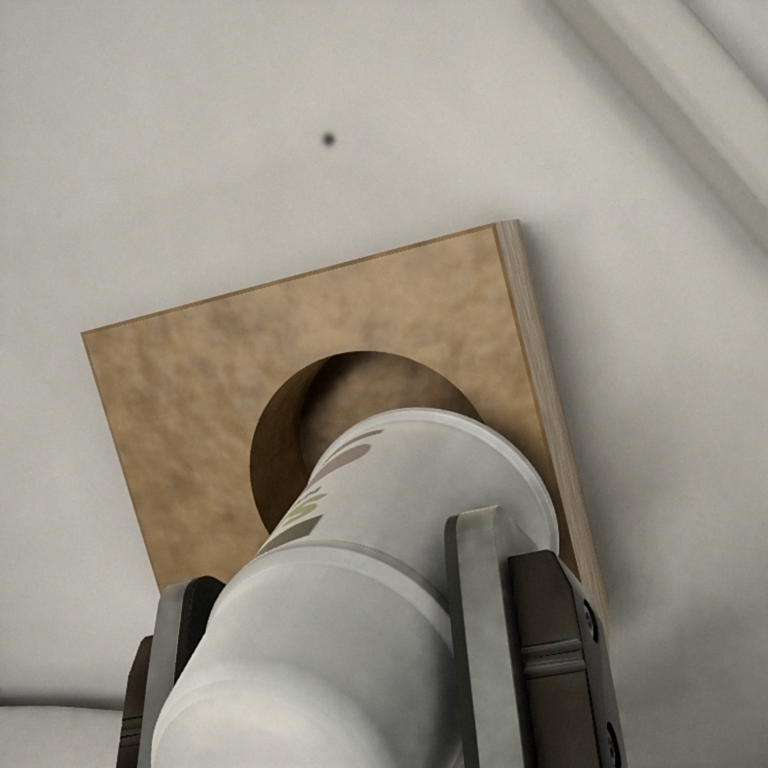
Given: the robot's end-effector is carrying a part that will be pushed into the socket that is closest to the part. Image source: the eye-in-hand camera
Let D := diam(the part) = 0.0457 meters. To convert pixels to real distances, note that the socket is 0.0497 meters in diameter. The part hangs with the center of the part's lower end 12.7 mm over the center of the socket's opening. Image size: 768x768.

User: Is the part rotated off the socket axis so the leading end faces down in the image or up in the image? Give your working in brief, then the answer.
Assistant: Leading end at (428, 531)
50 mm back along its center line: (329, 691)
If it were straight, that would be at (351, 670)
The difference has a component of 24.2 px down in the image
At about 7.4 px/mm, that's 24.2 / 7.4 = 3.3 mm
Its tail end leans asin(3.3 / 50) = 4° that way, so its leading end points up in the image
Answer: Up
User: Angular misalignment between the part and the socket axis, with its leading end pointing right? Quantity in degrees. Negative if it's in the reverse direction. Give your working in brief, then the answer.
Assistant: Leading end at (428, 531)
50 mm back along its center line: (329, 691)
If it were straight, that would be at (351, 670)
The difference has a component of 22.8 px left
At about 7.81 px/mm, that's 22.8 / 7.81 = 2.9 mm
Its tail end leans asin(2.9 / 50) = 3° that way, so its leading end points right
Answer: 3
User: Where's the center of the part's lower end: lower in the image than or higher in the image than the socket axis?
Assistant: Lower
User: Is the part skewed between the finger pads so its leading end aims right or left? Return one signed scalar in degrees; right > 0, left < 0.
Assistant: 0
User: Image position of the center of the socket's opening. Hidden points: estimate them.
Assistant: (370, 478)
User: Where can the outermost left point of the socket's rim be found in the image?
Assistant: (249, 469)
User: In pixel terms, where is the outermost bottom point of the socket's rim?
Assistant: (371, 599)
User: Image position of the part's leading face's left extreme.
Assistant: (307, 517)
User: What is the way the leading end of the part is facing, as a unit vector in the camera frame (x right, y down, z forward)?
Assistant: [0.29, -0.25, 0.92]
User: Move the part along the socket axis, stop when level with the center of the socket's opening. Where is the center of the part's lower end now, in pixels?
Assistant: (440, 508)
